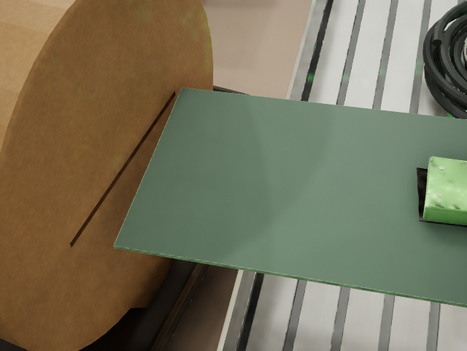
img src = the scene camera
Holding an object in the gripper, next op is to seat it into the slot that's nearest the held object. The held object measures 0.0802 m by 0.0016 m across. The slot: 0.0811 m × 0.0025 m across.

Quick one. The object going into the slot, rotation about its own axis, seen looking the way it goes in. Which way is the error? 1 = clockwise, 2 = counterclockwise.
1
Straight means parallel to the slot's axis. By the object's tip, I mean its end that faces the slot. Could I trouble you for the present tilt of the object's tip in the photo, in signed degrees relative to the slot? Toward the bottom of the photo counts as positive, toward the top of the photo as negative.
+9°
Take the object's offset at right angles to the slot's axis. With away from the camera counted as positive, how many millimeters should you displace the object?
4.6 mm
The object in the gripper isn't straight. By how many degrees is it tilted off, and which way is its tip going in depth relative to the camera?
5°, tip toward the camera
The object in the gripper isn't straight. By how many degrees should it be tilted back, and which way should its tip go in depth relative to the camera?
5°, tip away from the camera
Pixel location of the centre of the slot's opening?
[127, 163]
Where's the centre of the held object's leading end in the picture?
[150, 160]
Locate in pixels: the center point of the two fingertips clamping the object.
[421, 197]
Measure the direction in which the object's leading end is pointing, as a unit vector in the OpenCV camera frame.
[-0.97, -0.13, 0.22]
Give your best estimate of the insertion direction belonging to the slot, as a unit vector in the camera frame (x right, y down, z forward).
[-0.91, -0.28, 0.32]
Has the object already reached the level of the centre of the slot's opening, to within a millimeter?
No
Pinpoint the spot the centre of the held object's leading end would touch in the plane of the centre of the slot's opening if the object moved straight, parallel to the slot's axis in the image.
[124, 152]
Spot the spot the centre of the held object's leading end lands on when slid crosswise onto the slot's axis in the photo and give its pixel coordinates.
[152, 171]
